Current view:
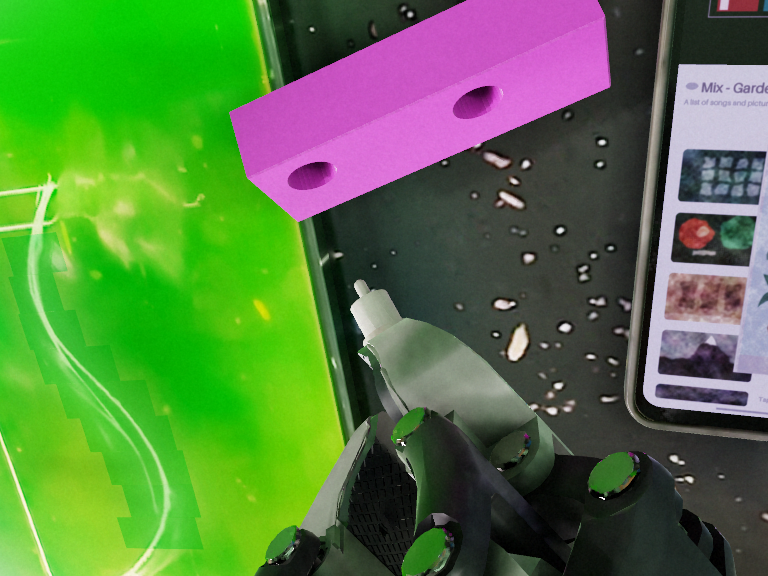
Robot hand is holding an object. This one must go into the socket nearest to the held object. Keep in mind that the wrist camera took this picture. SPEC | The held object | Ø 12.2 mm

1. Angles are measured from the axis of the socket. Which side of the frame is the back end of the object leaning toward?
Right
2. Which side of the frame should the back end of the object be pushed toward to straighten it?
Left
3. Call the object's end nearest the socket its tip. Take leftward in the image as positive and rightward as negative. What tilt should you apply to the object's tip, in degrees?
-10°
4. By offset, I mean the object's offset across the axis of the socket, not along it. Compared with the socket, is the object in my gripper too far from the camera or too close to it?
It's too close to the camera.
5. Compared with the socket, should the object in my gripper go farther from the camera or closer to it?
It should go farther from the camera.
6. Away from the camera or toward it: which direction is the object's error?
Toward the camera.
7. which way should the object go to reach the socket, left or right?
left
